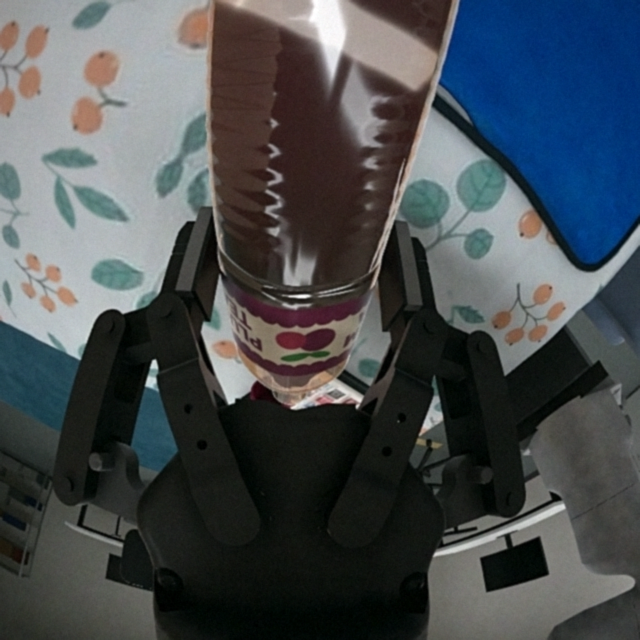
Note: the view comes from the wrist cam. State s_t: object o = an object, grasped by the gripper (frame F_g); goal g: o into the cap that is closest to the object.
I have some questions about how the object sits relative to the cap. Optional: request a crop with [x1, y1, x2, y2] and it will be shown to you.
[190, 240, 400, 450]
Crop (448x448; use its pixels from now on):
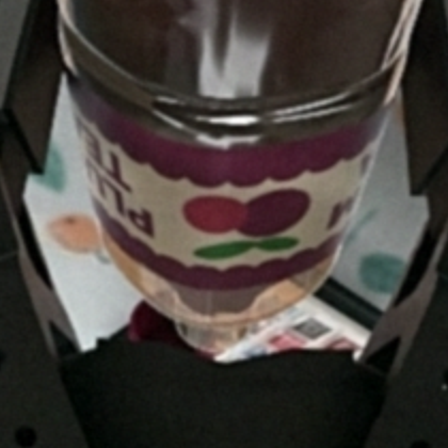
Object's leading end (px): (213, 316)
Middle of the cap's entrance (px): (173, 323)
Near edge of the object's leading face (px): (213, 351)
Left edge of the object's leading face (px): (175, 314)
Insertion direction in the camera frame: [-0.11, 0.76, 0.64]
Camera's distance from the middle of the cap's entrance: 23.2 cm
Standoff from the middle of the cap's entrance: 10.6 mm
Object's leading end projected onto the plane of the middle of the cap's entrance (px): (212, 334)
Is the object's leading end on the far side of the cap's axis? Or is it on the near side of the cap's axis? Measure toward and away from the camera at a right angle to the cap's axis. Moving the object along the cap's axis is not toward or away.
Near side
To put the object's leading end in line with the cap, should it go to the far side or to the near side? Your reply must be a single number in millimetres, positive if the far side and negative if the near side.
4.0
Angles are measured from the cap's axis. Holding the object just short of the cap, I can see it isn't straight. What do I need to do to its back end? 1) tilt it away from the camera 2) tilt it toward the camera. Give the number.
1
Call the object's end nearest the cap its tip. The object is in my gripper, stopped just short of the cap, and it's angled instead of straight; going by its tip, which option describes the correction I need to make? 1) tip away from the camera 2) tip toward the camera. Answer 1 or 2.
2
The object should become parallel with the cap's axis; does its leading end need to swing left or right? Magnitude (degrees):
Left, 1°
